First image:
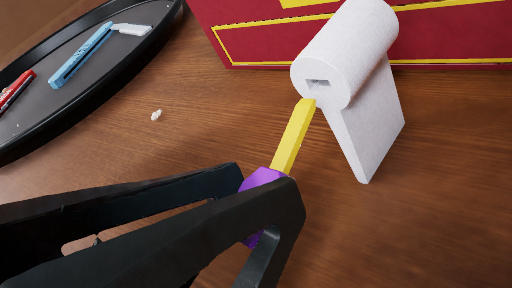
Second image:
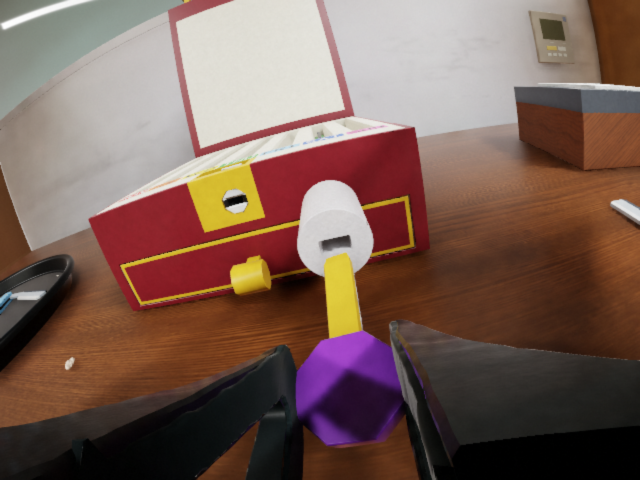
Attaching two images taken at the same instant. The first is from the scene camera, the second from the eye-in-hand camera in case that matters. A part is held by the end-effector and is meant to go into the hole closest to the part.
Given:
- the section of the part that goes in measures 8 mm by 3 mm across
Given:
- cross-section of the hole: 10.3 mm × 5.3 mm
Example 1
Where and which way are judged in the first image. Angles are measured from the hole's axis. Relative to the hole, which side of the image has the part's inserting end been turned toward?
Left

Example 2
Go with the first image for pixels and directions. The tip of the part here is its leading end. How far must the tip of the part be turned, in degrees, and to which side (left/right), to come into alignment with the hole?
15.1 degrees, right

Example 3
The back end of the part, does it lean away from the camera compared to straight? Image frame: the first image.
Yes

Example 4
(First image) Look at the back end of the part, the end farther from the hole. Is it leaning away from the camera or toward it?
Away

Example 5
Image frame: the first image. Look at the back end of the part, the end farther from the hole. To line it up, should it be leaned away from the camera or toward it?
Toward it
